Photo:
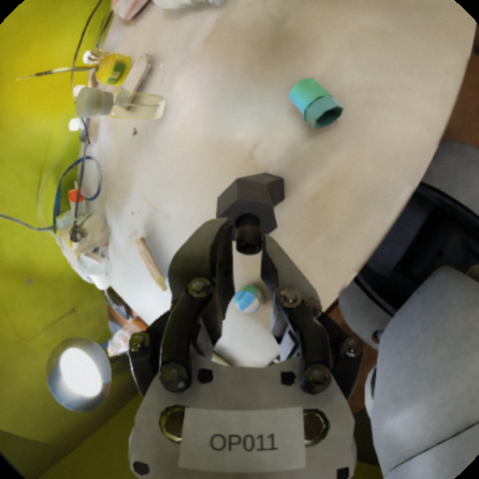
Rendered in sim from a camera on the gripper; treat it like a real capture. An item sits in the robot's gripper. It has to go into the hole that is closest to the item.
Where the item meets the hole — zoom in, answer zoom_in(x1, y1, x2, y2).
zoom_in(200, 140, 300, 240)
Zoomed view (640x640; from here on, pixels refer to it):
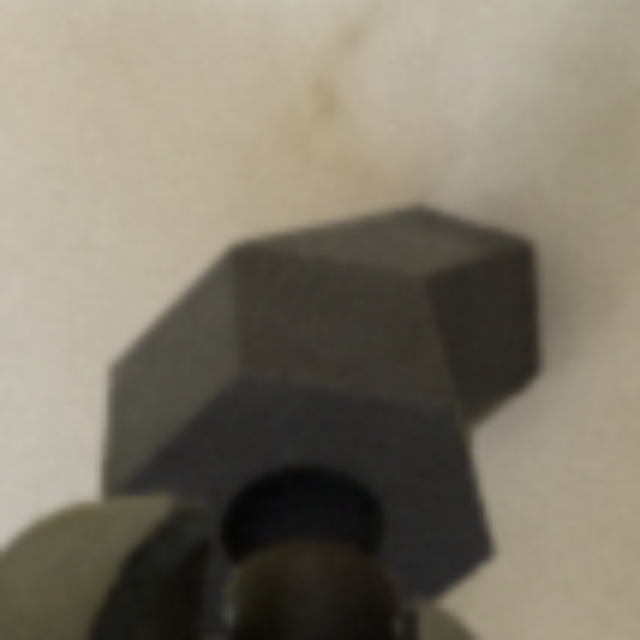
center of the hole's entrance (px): x=303, y=531
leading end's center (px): x=313, y=594
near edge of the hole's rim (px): x=297, y=467
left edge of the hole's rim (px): x=221, y=538
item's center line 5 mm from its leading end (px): x=311, y=637
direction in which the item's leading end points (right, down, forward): [0.05, -0.80, 0.60]
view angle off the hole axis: 41°
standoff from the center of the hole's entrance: 14.8 mm
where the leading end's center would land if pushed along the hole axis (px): x=304, y=494
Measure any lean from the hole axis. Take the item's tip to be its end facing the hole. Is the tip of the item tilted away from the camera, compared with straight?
No
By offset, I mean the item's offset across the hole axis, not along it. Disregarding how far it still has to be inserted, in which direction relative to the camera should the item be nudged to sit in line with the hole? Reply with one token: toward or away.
away
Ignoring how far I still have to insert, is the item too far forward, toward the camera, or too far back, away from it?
It's too far forward.
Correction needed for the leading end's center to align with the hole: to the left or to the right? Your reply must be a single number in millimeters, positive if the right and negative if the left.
-0.4
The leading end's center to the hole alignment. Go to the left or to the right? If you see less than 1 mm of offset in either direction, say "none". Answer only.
none
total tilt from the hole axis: 9°
